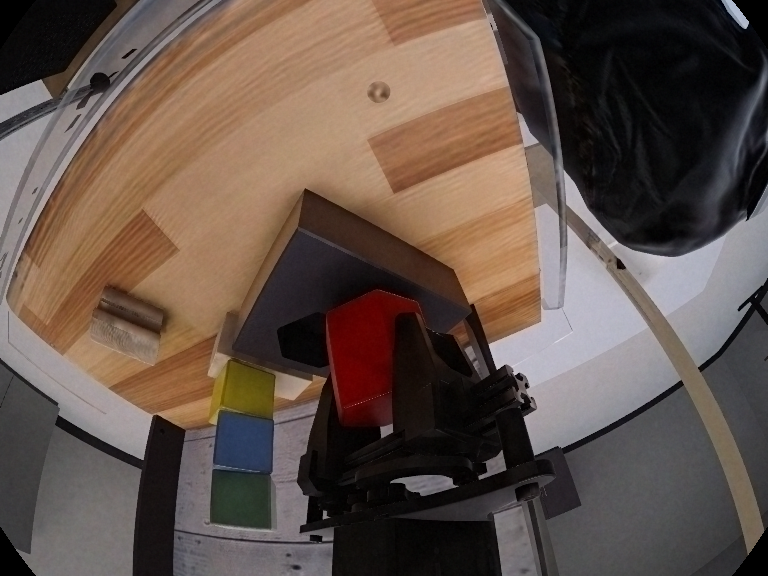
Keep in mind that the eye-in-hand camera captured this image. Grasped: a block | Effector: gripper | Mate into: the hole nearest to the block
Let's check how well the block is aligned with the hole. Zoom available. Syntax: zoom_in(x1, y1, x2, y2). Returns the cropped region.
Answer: zoom_in(240, 120, 600, 480)
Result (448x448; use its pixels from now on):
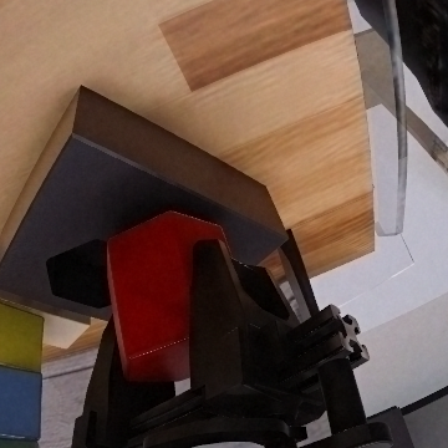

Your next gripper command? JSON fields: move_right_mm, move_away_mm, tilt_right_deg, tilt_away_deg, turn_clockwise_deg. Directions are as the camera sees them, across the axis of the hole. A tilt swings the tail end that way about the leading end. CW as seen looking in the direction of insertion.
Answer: {"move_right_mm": -23.8, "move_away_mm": 21.9, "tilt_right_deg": -7, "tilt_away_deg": -6, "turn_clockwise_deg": 0}

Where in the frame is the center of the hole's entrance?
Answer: [98, 277]

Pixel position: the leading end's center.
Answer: [162, 251]

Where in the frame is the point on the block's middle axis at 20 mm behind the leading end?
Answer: [176, 302]

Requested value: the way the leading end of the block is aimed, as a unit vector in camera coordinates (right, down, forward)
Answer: [-0.24, -0.74, 0.63]

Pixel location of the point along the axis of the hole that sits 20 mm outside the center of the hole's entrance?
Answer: [98, 321]

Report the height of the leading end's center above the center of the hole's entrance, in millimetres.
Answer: 6.9

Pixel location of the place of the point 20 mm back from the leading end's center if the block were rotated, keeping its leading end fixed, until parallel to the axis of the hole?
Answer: [169, 300]

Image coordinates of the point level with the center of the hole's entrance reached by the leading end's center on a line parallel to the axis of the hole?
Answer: [160, 236]
